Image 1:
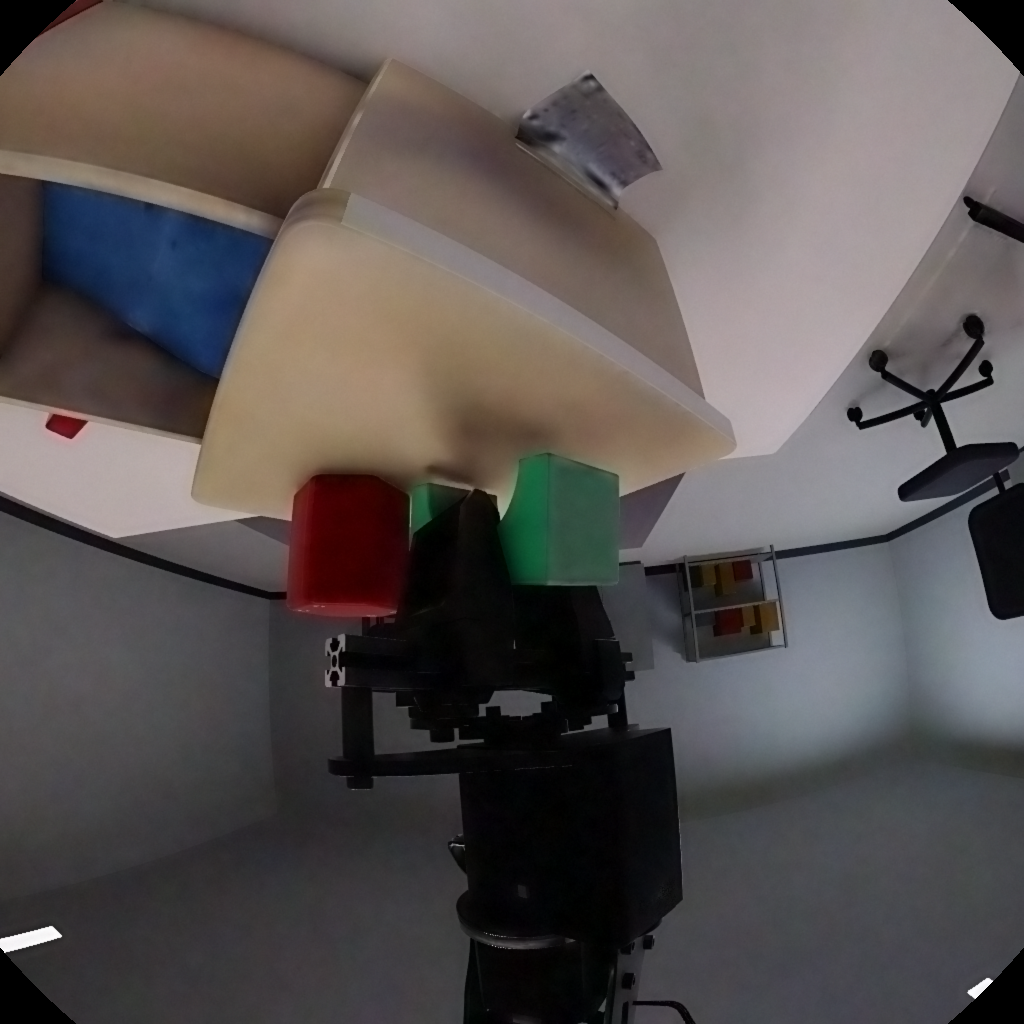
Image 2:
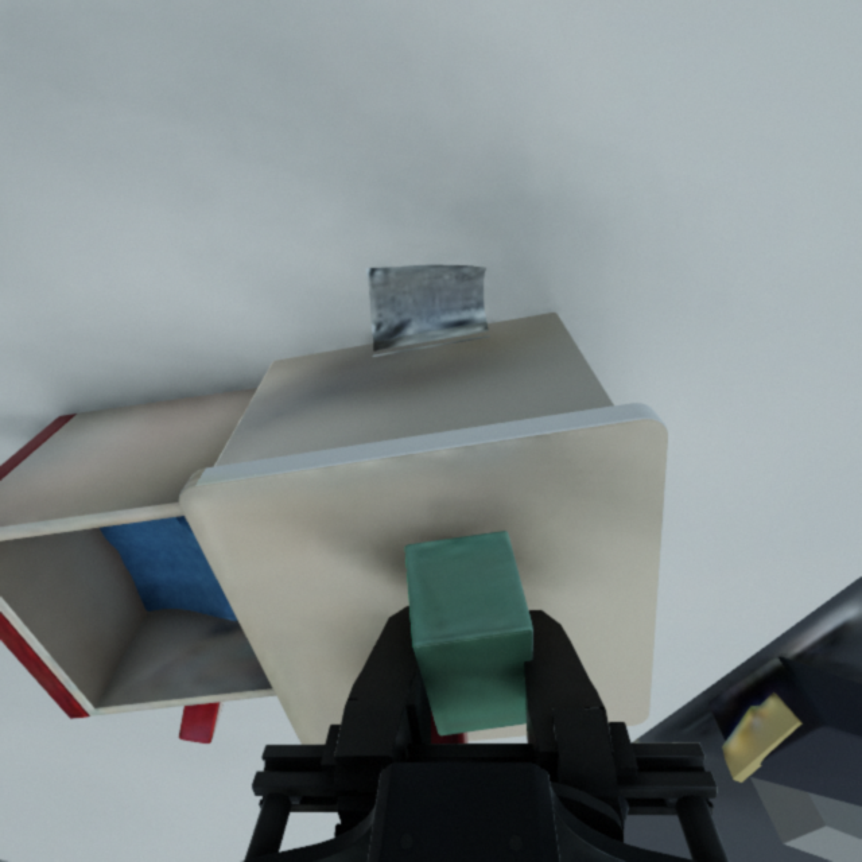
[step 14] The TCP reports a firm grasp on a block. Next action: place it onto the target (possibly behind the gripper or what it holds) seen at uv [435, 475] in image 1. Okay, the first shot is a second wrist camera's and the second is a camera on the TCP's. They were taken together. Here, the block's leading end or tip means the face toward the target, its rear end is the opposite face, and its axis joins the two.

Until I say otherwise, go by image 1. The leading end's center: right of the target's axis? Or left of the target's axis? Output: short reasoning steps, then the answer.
Leading end at (507, 479), target at (435, 475)
Gap along the axis ≈ 9.2 mm
Pushed straight on, it lands at (505, 451)
Its miss has a component of 70.5 px right
Scale that way ≈ 3.18 px/mm
Offset = 70.5 / 3.18 = 22.2 mm
=> Right
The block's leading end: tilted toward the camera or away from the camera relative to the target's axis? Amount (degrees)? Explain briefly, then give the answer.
If it were straight, the block would be seen about 68° from end-on
It's seen about 77° from end-on
Its rear end leans 77 - 68 = 9° away from the camera, so its leading end points toward the camera
=> Toward, 9°
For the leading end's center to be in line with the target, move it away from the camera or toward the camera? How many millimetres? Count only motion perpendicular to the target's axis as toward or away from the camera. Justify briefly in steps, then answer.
Image 1: leading end at (507, 479), target at (435, 475)
Image 2: leading end at (463, 592), target at (450, 626)
Let g be the gap along the axis, d the offset away from image 1's camera, and s the offset to the right in image 1
s ≈ 22.2 mm
In image 1 it looks 1.0 mm out along the axis: 0.92 g + 0.39 d - 0.03 s = 1.0
In image 2 it looks 4.6 mm across the axis (right is positive): 0.68 d + 0.73 s = 4.6
Solving: g = 9.0 mm, d = -17.1 mm
=> Away, 17.1 mm
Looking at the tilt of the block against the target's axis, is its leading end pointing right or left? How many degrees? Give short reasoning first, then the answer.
Leading end at (507, 479)
20 mm back along its center line: (505, 548)
If it were straight, that would be at (510, 546)
The difference has a component of 4.4 px left
At about 3.55 px/mm, that's 4.4 / 3.55 = 1.2 mm
Its rear end leans asin(1.2 / 20) = 3° that way, so its leading end points right
=> Right, 3°
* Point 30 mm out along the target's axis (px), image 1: (436, 564)
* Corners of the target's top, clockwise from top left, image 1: (295, 192), (746, 452), (475, 550), (188, 503)
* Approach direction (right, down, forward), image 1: [-0.06, -0.95, 0.31]
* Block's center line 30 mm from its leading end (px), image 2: (478, 688)
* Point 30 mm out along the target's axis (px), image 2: (454, 707)
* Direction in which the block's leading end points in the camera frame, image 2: [-0.09, -0.65, 0.76]
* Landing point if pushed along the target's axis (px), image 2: (461, 570)
